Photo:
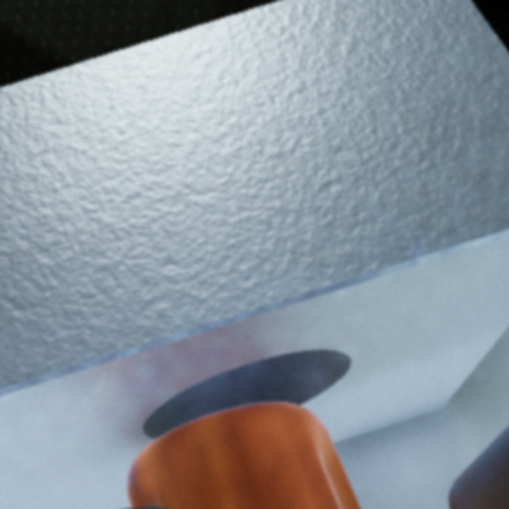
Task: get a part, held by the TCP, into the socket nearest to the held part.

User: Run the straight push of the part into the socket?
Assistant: No. Move the part 6 mm right and 2 mm closer to the camera. Then slide it straight in.
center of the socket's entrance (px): (247, 398)
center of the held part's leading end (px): (216, 434)
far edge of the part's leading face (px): (225, 454)
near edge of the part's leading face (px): (204, 409)
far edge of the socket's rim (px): (254, 424)
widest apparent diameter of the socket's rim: 220 px
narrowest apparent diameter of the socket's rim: 58 px
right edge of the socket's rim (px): (351, 362)
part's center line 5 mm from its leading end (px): (227, 467)
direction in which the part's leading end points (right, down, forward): [-0.26, -0.82, 0.52]
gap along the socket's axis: 3 mm
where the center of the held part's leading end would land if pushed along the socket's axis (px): (209, 415)
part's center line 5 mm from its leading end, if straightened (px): (227, 467)
